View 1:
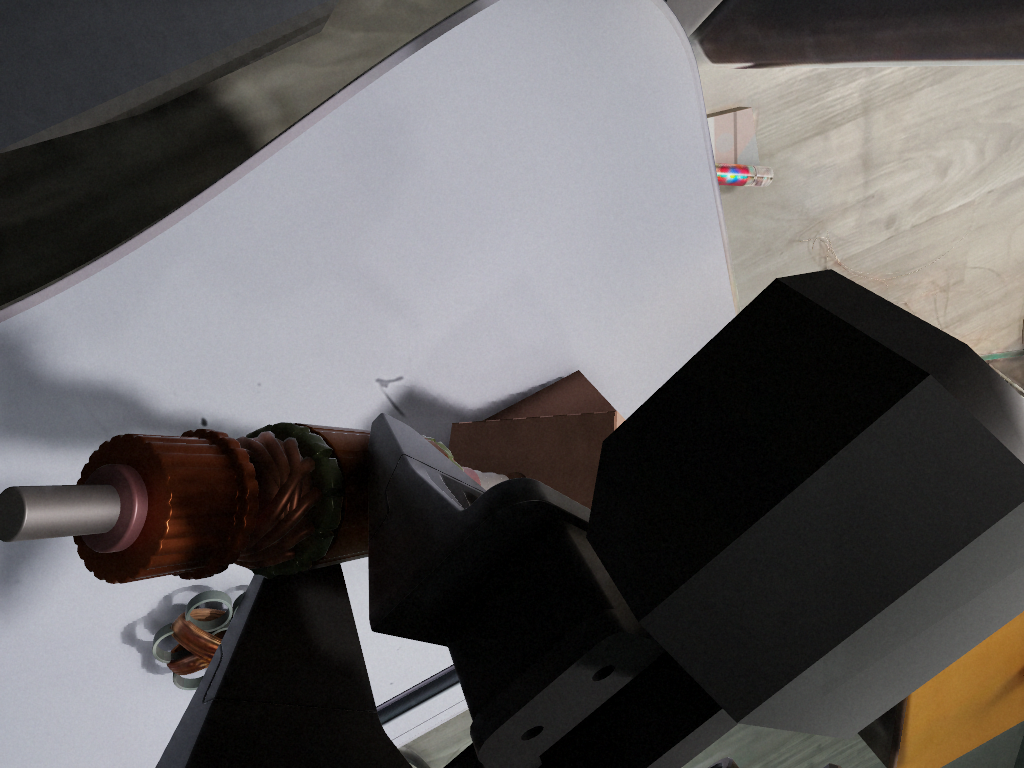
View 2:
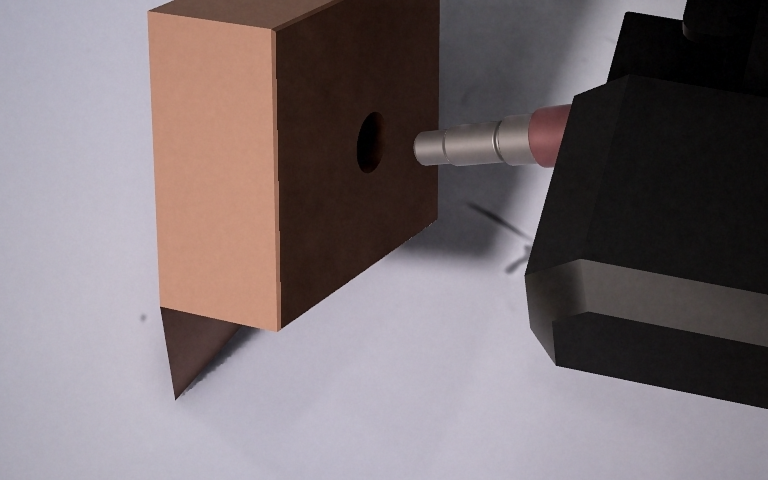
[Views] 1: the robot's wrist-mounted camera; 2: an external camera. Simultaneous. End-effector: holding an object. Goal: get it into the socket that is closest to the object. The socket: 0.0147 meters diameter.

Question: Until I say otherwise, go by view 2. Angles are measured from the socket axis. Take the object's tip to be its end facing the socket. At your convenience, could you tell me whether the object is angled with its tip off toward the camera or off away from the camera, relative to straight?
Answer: Away
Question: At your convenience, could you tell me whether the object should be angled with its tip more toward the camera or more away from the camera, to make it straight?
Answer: Toward
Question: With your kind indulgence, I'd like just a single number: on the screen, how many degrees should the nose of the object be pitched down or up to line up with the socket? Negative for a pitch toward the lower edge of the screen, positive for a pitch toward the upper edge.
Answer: +12°
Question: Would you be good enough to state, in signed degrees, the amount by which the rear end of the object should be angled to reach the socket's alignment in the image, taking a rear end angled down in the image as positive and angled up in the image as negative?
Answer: +12°
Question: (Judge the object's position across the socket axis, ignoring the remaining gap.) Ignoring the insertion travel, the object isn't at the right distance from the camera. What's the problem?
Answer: It's too close to the camera.
